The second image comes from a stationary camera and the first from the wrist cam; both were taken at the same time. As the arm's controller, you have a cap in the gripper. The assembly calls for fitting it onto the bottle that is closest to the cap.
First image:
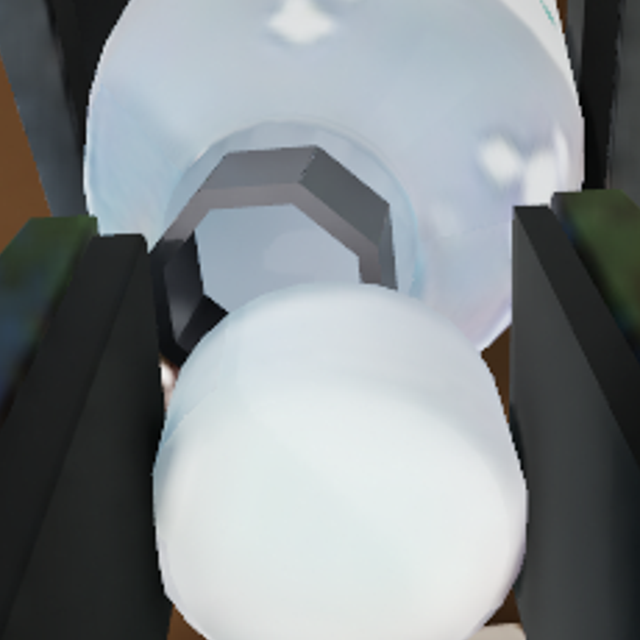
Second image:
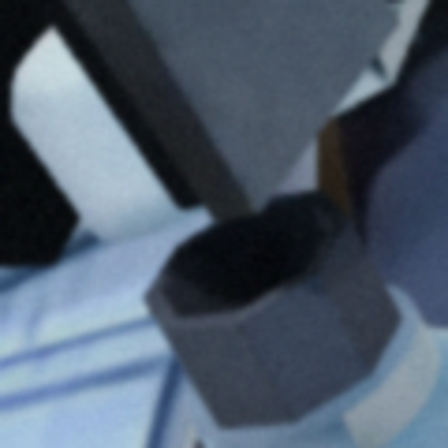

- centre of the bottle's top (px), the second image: (245, 257)
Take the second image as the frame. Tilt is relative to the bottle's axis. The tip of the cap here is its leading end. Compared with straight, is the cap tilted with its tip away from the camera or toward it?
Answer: It's tilted with its tip toward the camera.
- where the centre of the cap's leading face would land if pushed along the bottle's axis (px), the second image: (237, 203)
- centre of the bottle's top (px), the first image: (264, 302)
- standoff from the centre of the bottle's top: 5.1 mm
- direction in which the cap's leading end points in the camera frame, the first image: [0.03, -0.39, 0.92]
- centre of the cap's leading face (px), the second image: (208, 149)
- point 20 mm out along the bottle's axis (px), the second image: (124, 36)
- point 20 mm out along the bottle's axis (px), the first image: (200, 446)
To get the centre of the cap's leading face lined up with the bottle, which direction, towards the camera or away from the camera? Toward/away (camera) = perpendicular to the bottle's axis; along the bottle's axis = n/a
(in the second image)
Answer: towards
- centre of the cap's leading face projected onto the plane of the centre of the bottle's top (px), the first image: (343, 402)
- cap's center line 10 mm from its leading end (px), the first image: (336, 518)
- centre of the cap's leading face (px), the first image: (334, 438)
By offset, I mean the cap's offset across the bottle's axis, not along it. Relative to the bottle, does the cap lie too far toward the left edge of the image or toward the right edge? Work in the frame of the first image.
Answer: It lies too far toward the right edge.
